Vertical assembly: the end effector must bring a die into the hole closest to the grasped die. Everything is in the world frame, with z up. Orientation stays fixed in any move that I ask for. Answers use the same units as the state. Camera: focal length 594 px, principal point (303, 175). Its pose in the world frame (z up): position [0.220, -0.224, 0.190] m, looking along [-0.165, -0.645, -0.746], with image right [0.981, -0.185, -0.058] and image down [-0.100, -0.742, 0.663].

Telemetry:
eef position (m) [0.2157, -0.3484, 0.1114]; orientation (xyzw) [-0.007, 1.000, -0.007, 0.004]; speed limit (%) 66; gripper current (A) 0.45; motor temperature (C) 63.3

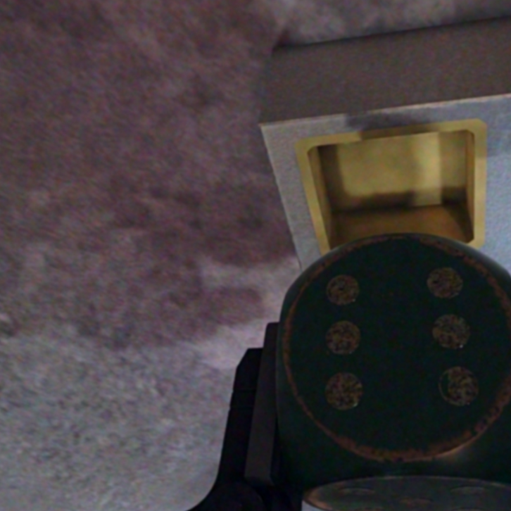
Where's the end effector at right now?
[0.2157, -0.3484, 0.1114]

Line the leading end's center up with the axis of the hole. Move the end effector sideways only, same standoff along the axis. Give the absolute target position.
[0.2161, -0.3654, 0.1114]

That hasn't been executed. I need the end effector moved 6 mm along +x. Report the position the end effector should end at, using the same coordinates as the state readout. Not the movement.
[0.2217, -0.3484, 0.1114]
